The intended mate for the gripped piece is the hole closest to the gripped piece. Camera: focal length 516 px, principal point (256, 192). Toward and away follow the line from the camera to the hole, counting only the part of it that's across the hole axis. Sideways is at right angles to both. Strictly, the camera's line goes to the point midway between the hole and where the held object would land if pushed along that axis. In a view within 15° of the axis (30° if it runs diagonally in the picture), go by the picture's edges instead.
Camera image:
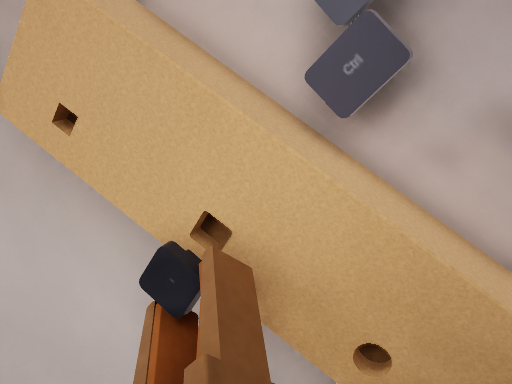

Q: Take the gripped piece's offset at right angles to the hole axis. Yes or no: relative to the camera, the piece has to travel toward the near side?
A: Yes
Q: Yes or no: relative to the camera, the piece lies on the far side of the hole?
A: Yes
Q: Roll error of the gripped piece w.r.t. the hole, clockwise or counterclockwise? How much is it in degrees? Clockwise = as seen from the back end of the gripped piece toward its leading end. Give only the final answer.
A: 0°
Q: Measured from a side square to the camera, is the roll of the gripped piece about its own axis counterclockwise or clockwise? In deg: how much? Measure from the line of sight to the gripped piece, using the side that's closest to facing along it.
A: Counterclockwise, 21°
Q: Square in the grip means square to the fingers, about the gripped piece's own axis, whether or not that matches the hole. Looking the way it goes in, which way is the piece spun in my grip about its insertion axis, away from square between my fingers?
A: Counterclockwise
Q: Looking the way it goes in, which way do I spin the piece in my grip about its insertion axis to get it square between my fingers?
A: Clockwise
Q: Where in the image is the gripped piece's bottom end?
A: (191, 268)
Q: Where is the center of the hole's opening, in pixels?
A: (210, 233)
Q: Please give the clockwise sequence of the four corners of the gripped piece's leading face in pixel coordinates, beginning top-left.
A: (187, 248), (210, 267), (195, 289), (173, 269)
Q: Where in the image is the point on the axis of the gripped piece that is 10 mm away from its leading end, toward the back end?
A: (172, 280)
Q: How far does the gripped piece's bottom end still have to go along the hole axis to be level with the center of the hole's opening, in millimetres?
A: 11.5 mm
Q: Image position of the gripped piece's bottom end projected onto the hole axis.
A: (192, 249)
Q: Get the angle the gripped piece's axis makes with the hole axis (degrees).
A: 7°
